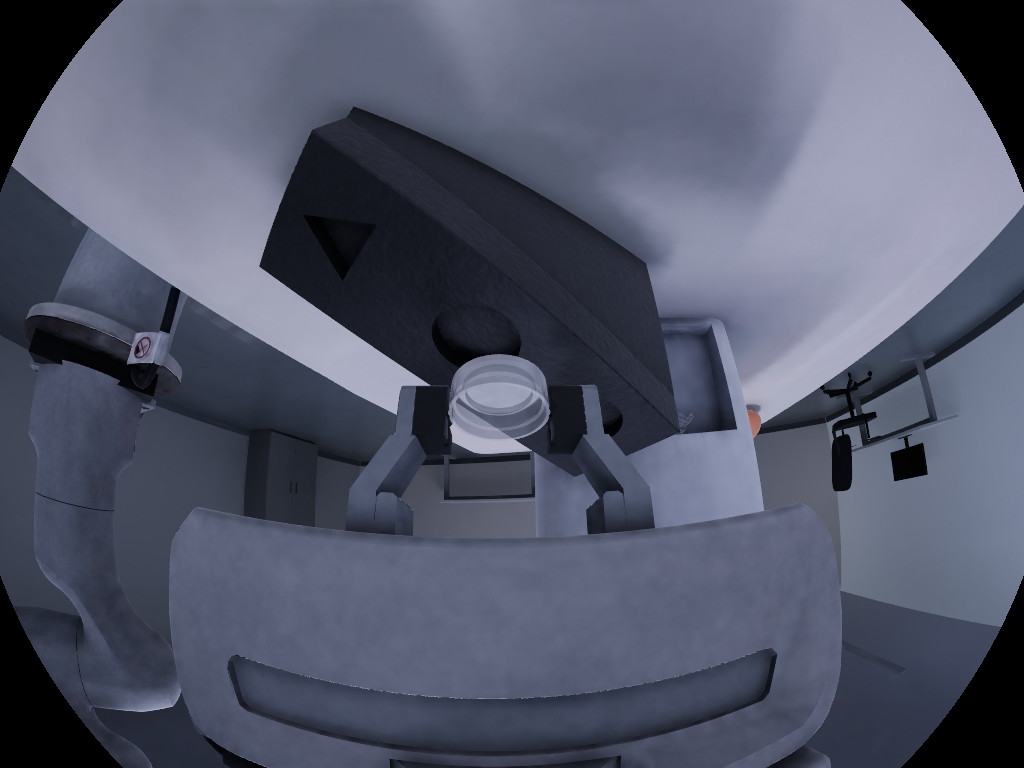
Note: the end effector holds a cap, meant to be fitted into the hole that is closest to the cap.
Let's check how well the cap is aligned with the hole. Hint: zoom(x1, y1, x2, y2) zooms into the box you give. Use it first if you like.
zoom(350, 190, 610, 450)
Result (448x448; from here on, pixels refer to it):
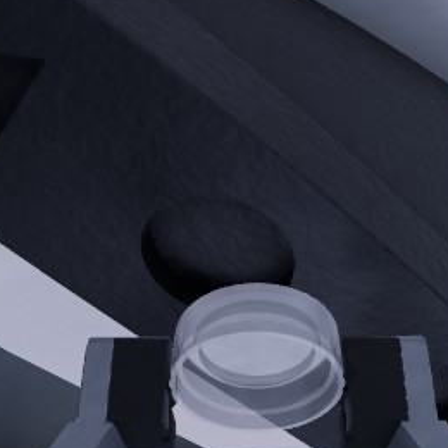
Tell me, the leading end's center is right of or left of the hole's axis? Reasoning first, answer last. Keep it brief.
Leading end at [256, 336], hole at [216, 259]
Gap along the axis ≈ 15.7 mm
Pushed straight in, it lands at [269, 282]
Its miss has a component of 58.0 px right
Scale that way ≈ 4.81 px/mm
Offset = 58.0 / 4.81 = 12.1 mm
=> right
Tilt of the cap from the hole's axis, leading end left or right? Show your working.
Leading end at [256, 336]
10 mm back along its center line: [257, 379]
If it were straight, that would be at [247, 376]
The difference has a component of 9.9 px right
At about 5.46 px/mm, that's 9.9 / 5.46 = 1.8 mm
Its rear end leans asin(1.8 / 10) = 10° that way, so its leading end points left
=> left
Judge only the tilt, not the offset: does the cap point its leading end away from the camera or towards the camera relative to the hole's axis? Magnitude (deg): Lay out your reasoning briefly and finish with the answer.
Leading end at [256, 336]
10 mm back along its center line: [257, 379]
If it were straight, that would be at [247, 376]
The difference has a component of 0.9 px away from the camera
At about 3.4 px/mm, that's 0.9 / 3.4 = 0.3 mm
Its rear end leans asin(0.3 / 10) = 2° that way, so its leading end points towards the camera
=> 2° towards
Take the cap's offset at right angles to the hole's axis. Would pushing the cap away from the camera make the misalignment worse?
Yes
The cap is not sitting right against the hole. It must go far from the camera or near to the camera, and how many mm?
Near to the camera, by 2.3 mm.
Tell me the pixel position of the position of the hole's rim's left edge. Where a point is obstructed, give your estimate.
[141, 238]
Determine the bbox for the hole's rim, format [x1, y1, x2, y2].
[141, 193, 294, 314]
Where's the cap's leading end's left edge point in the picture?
[176, 326]
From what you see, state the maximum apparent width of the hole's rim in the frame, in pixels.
157
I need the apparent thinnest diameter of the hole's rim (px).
116
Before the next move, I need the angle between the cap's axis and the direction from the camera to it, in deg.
51
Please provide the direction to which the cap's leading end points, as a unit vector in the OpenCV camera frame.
[-0.02, -0.77, 0.63]
